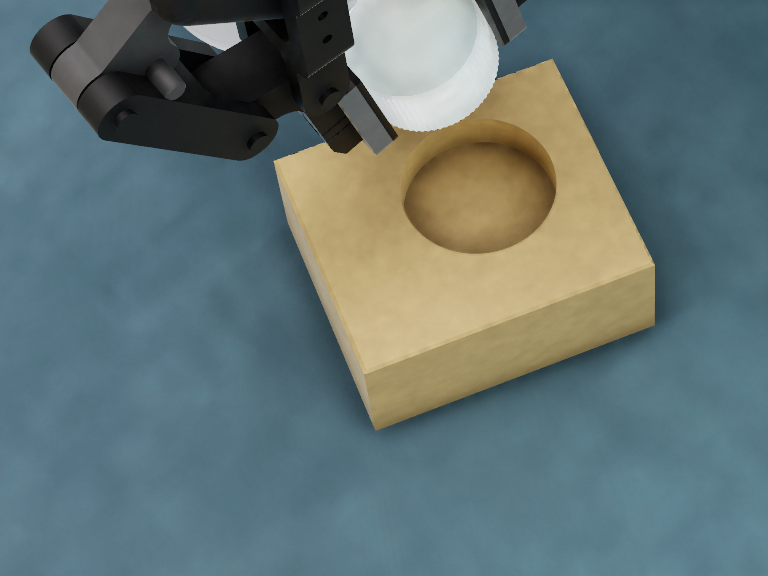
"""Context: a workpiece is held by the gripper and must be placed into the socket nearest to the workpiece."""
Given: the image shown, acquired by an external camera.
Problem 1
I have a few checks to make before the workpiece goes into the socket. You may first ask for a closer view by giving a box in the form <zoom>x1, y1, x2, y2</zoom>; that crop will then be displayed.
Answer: <zoom>260, 0, 630, 370</zoom>
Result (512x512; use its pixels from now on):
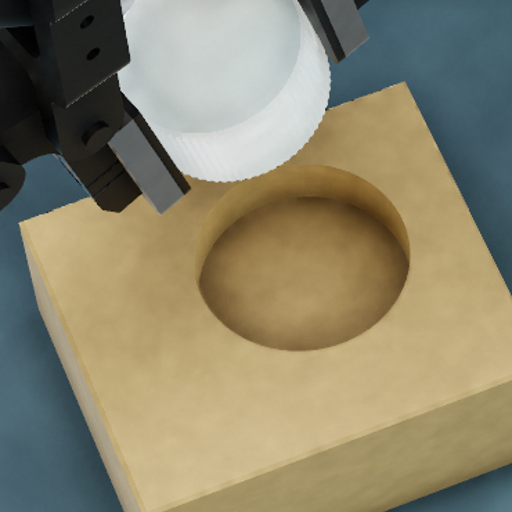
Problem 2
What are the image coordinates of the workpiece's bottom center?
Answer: [234, 92]
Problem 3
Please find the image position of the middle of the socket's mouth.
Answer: [301, 256]
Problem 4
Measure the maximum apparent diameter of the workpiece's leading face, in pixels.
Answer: 199 px
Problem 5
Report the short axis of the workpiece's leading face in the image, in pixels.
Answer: 172 px
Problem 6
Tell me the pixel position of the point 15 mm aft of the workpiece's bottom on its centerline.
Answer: [211, 52]
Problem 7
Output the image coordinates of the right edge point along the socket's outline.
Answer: [409, 243]
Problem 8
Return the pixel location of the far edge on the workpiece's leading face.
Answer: [222, 5]
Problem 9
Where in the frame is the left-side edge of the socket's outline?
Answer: [193, 269]
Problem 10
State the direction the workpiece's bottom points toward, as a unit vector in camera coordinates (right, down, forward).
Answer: [0.27, 0.35, 0.90]
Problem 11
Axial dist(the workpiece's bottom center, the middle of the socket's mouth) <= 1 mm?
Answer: no
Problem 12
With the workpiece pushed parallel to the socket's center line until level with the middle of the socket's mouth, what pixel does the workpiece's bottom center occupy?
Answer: [247, 191]
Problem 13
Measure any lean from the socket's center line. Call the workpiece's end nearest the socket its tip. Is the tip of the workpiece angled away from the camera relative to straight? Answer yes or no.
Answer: yes
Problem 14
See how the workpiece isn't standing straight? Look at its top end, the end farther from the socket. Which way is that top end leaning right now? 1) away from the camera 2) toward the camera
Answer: 2
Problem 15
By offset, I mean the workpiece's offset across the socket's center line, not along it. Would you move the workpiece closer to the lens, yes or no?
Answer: Yes
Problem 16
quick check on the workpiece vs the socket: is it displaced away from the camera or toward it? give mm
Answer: away from the camera, 14 mm
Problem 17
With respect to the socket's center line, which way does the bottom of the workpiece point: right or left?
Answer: right
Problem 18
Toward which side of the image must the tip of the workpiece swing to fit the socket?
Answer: Left
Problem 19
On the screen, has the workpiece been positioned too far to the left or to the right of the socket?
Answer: It has been positioned too far to the left.
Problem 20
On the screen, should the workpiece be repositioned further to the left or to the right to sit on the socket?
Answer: It should be repositioned further to the right.
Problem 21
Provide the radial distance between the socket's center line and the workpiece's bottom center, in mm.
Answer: 16 mm
